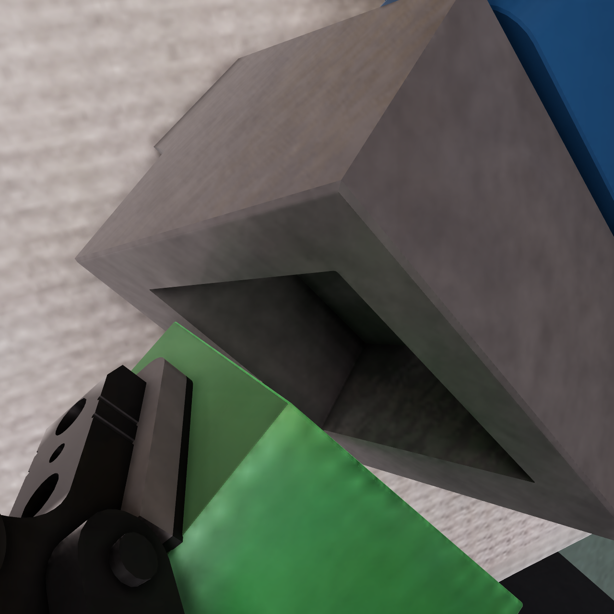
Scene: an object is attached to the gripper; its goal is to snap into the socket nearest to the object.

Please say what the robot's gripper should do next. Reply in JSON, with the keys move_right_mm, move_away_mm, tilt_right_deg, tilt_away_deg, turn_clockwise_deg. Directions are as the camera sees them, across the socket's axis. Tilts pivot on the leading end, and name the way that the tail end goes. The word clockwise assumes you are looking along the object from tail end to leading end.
{"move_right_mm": -6.4, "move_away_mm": -0.7, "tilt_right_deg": 10, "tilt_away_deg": -10, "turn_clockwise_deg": 3}
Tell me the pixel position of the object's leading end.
[326, 443]
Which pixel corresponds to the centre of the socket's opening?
[325, 377]
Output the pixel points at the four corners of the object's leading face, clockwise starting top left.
[174, 320], [290, 402], [525, 604], [342, 462]
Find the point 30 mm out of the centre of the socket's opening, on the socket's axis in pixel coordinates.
[252, 511]
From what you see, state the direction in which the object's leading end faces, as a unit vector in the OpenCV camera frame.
[0.63, -0.76, 0.19]
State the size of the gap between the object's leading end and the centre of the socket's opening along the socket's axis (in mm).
11.8
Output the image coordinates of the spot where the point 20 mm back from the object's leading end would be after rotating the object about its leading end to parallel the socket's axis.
[277, 537]
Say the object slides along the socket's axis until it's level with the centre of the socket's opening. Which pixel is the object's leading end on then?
[351, 393]
